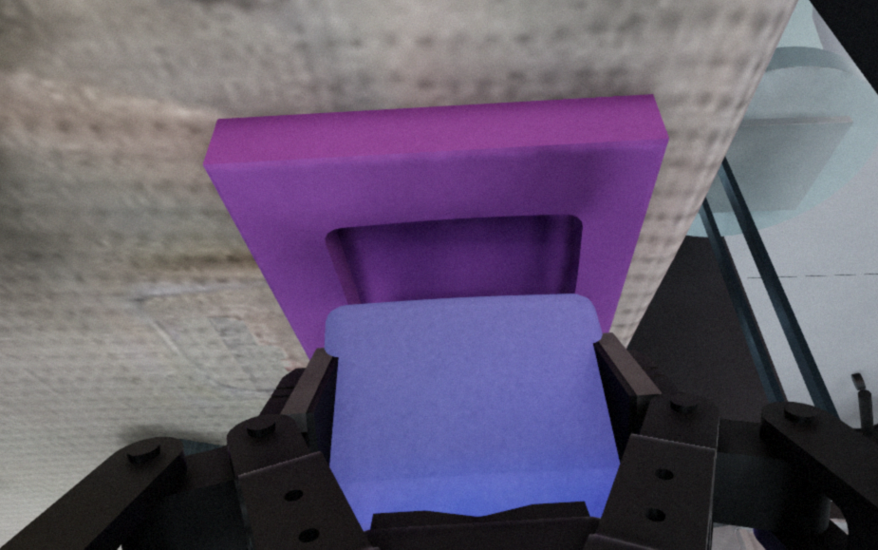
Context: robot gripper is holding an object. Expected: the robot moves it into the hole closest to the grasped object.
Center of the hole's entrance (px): [461, 292]
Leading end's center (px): [463, 356]
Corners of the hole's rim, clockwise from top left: [319, 226], [591, 211], [565, 341], [365, 352]
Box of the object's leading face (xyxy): [326, 287, 596, 406]
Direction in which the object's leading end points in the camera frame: [-0.05, -0.79, 0.61]
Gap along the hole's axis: 19.6 mm
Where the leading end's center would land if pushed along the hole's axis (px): [461, 301]
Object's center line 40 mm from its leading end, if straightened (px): [469, 494]
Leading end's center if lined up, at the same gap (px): [463, 348]
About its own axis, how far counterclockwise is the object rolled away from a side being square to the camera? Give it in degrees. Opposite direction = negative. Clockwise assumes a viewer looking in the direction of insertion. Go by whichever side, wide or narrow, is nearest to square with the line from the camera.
-1
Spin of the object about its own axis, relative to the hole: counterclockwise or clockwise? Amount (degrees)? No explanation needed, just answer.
Clockwise, 2°
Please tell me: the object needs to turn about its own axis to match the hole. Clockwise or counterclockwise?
Counterclockwise
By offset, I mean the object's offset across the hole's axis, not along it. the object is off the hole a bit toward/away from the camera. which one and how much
away, 5.0 mm
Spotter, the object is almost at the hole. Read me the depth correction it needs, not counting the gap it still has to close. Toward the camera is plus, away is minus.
+5.0 mm
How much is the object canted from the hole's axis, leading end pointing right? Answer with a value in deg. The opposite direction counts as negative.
-1
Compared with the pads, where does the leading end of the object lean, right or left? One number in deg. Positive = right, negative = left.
0
